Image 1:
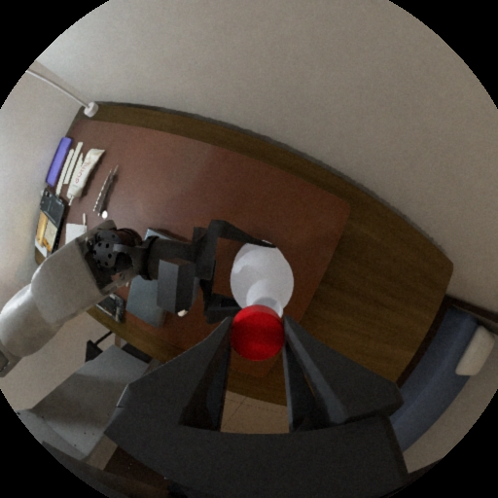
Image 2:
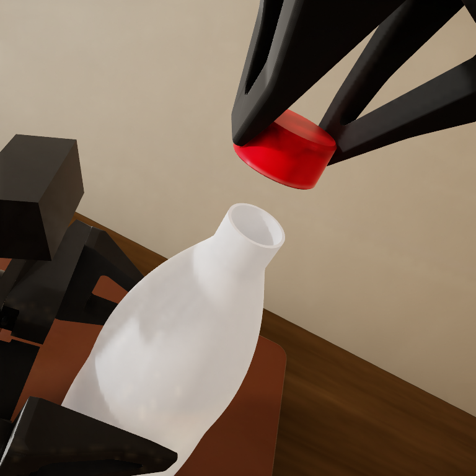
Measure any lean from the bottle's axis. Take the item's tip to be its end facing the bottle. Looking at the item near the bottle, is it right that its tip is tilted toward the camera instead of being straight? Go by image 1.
No
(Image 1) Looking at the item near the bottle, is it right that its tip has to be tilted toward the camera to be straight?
Yes
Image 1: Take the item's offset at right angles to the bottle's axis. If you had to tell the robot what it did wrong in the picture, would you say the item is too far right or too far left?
I'd say it's too far left.
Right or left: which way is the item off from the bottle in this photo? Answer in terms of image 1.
It's off to the left.
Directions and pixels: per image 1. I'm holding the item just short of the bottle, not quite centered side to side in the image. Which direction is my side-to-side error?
Leftward.
